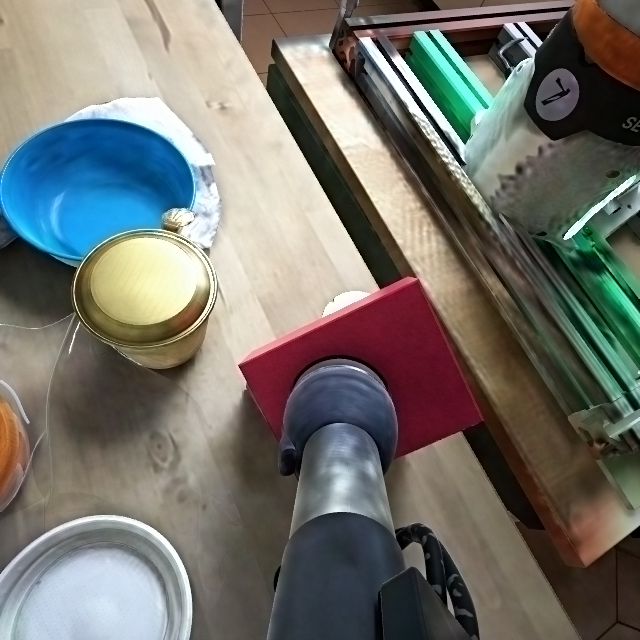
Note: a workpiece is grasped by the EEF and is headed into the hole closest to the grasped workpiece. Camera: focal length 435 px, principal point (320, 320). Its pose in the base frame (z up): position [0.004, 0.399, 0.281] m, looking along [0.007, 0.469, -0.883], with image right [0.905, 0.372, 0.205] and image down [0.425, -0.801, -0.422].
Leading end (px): (339, 406)
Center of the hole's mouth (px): (339, 406)
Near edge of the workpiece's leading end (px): (341, 357)
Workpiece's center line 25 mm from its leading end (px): (340, 431)
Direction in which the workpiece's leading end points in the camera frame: [0.04, -0.17, 0.98]
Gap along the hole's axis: 0.95 cm
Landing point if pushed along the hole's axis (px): (340, 399)
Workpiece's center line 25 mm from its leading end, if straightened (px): (339, 428)
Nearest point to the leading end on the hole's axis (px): (339, 414)
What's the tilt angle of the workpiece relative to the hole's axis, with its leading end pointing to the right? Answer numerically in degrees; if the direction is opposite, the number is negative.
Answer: -0.8
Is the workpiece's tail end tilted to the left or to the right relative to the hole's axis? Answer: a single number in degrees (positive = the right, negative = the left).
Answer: 0.8
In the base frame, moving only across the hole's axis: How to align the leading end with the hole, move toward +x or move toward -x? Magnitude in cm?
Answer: 0.14 cm +x
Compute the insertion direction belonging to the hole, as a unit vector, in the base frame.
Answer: [0.00, 0.59, -0.81]
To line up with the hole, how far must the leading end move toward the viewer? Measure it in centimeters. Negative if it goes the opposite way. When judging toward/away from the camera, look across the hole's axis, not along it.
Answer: -0.35
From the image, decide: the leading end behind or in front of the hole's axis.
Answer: In front
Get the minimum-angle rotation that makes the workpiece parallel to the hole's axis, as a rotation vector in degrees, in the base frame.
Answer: [-2, -1, -1]
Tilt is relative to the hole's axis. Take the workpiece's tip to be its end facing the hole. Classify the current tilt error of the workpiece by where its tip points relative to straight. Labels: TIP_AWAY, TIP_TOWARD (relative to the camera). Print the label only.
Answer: TIP_TOWARD
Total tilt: 2.6 degrees
